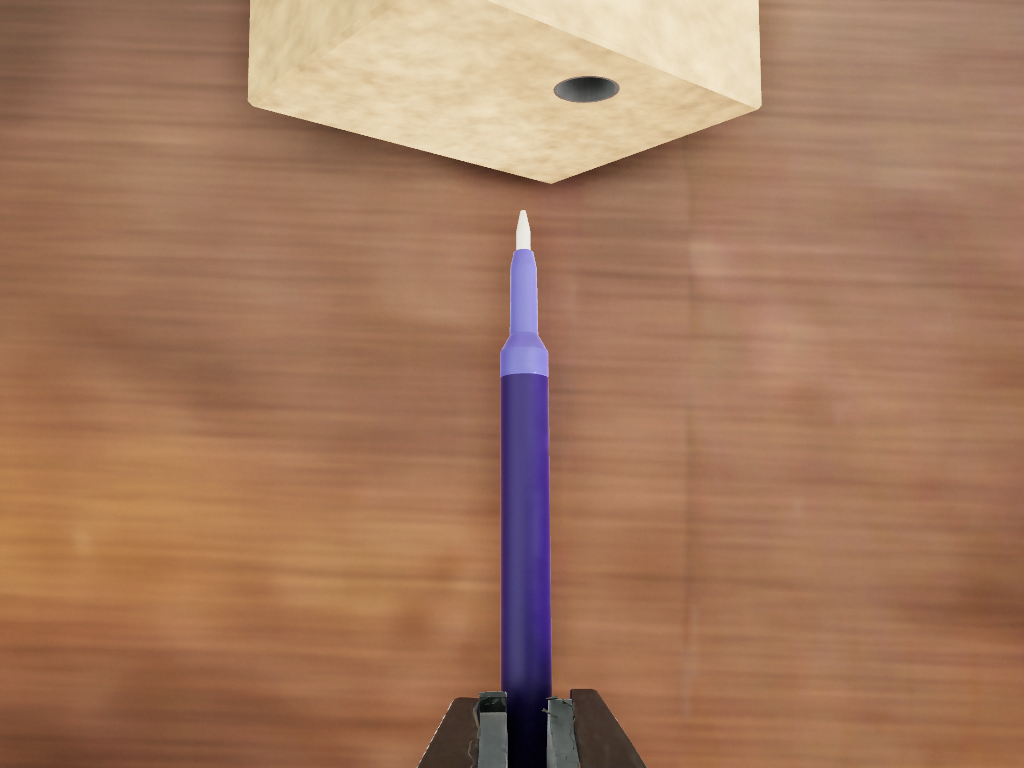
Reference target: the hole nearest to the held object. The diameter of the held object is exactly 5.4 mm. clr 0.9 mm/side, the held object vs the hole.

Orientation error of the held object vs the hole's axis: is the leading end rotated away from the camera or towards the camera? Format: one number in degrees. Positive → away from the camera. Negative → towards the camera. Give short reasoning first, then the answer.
If it were straight, the held object would be seen about 74° from end-on
It's seen about 67° from end-on
Its rear end leans 74 - 67 = 7° towards the camera, so its leading end points away from the camera
Answer: +7
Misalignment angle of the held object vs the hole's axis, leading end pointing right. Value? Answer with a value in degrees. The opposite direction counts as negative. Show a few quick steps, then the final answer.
Leading end at (523, 211)
50 mm back along its center line: (526, 658)
If it were straight, that would be at (525, 651)
The difference has a component of 3.0 px right
At about 9.29 px/mm, that's 3.0 / 9.29 = 0.3 mm
Its rear end leans asin(0.3 / 50) = 0° that way
Answer: 0
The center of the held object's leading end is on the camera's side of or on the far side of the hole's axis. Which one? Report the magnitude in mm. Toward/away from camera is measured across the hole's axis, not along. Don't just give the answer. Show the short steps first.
Leading end at (523, 211), hole at (586, 89)
Gap along the axis ≈ 15.6 mm
Pushed straight in, it lands at (522, 81)
Its miss has a component of 9.8 px towards the camera
Scale that way ≈ 3.46 px/mm
Offset = 9.8 / 3.46 = 2.8 mm
Answer: 2.8 mm to the camera's side
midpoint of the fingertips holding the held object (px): (526, 743)
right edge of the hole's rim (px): (616, 89)
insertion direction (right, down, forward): [0.00, -1.00, 0.10]
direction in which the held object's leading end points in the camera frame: [0.00, -0.97, 0.22]
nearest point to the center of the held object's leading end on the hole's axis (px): (587, 216)
